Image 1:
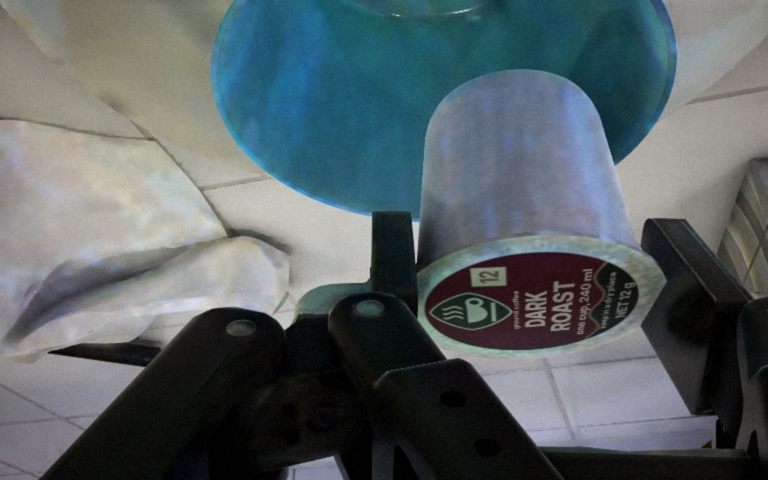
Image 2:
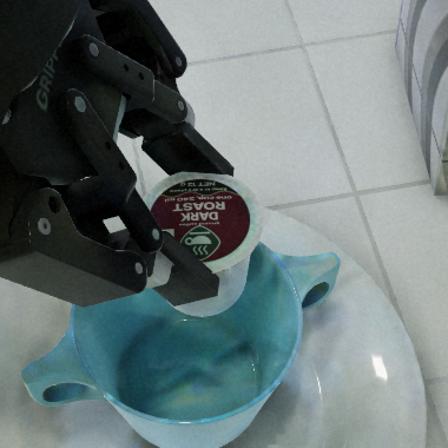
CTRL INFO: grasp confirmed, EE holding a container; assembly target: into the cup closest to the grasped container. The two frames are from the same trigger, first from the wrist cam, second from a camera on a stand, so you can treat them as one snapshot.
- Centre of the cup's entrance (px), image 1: (440, 101)
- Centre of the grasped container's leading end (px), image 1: (510, 120)
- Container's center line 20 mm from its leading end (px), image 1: (518, 195)
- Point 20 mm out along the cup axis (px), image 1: (442, 177)
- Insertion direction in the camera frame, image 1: [0.01, -0.85, 0.52]
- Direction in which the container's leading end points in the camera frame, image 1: [0.00, -0.85, 0.53]
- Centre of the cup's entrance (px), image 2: (185, 314)
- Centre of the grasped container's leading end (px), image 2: (202, 282)
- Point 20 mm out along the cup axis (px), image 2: (184, 289)
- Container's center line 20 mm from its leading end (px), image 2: (200, 256)
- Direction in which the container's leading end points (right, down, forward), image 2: [0.06, 0.66, 0.75]
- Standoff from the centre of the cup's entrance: 0.8 mm
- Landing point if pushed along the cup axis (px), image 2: (202, 283)
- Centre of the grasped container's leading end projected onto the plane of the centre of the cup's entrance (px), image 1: (510, 118)
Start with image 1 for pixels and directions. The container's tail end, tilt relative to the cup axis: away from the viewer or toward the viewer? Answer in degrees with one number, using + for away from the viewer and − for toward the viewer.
-1
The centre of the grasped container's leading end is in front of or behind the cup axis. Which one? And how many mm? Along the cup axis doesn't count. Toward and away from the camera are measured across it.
7.3 mm behind
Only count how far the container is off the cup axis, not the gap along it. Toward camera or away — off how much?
7.3 mm away from the camera.
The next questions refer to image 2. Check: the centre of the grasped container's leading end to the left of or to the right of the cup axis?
Right
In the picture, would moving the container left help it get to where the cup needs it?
Yes
